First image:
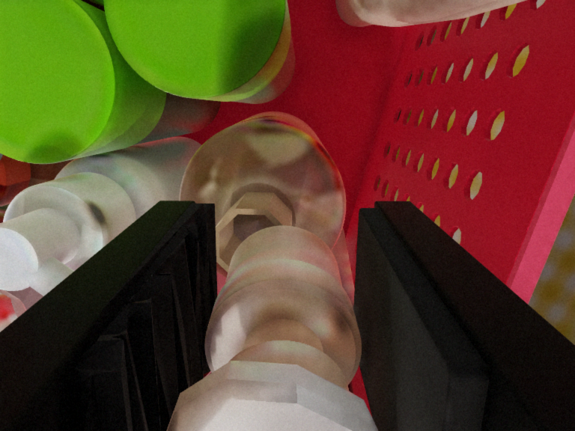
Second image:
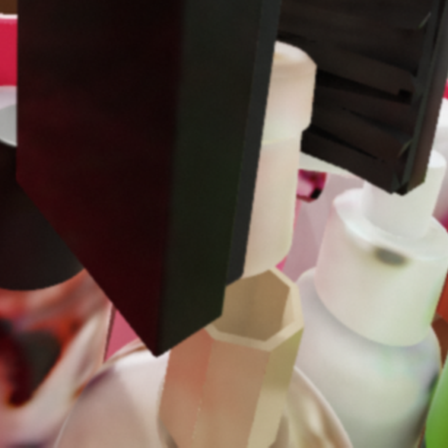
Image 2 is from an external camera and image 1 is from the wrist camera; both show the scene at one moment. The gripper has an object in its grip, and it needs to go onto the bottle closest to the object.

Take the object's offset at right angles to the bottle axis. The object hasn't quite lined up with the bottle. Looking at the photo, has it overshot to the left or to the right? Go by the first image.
It has overshot to the right.
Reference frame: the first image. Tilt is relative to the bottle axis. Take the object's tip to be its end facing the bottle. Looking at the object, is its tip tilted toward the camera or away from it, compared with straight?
toward
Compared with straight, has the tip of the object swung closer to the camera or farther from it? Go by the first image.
closer
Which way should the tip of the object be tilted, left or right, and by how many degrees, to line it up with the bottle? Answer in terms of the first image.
Right, 1.8 degrees
